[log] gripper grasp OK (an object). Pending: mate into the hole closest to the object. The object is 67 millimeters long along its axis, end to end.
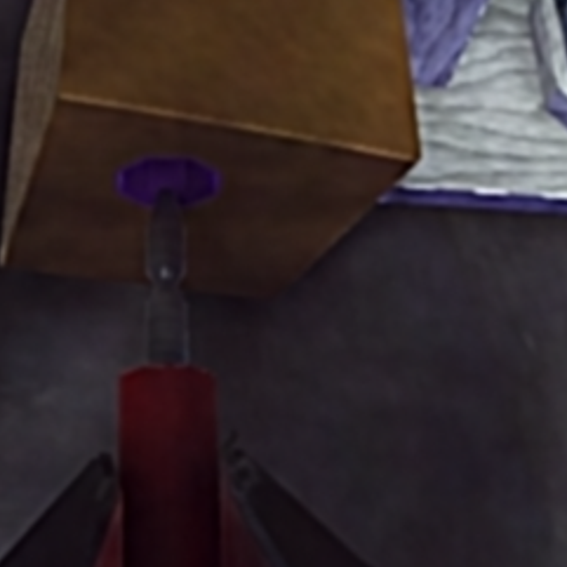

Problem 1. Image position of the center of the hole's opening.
(168, 183)
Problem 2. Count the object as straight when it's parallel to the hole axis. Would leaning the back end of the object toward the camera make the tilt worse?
Yes
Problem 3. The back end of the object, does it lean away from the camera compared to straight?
No
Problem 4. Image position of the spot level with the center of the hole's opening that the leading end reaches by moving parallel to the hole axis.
(165, 177)
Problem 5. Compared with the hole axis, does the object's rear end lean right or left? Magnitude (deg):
right, 1°
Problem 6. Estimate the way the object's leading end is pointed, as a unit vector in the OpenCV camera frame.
[-0.03, -0.92, 0.39]
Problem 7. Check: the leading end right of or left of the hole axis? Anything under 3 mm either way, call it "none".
none
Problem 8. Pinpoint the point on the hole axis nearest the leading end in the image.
(168, 195)
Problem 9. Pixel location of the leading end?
(165, 190)
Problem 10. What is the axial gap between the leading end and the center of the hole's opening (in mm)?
2.4 mm
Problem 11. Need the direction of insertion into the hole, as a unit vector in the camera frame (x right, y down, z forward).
[-0.01, -0.94, 0.35]
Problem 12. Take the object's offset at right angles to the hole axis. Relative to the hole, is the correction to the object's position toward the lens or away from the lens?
Away from the lens
